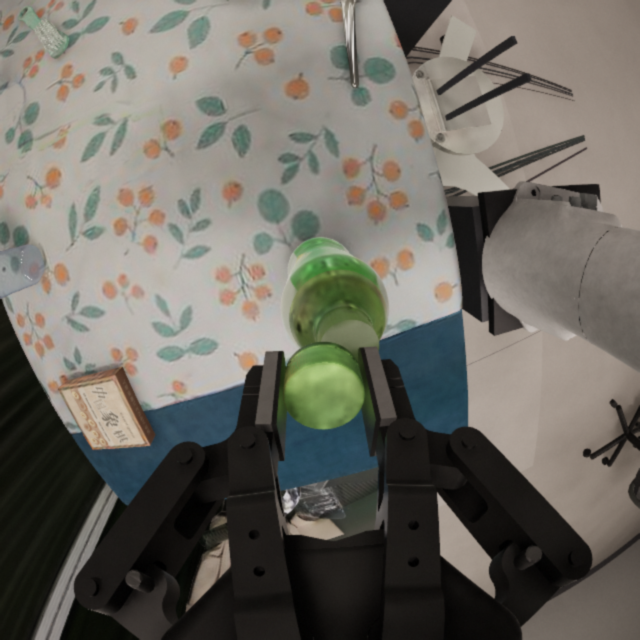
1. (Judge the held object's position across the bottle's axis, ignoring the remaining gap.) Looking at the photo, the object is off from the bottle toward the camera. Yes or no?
No

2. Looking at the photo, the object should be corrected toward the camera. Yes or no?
Yes

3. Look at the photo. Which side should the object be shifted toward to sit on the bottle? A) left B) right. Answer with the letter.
B

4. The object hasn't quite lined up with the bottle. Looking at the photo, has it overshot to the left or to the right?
It has overshot to the left.

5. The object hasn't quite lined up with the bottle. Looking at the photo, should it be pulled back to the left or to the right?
It should be pulled back to the right.

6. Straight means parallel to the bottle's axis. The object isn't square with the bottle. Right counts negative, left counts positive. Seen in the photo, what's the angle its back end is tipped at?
2.1°

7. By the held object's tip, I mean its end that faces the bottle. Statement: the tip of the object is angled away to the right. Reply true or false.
true
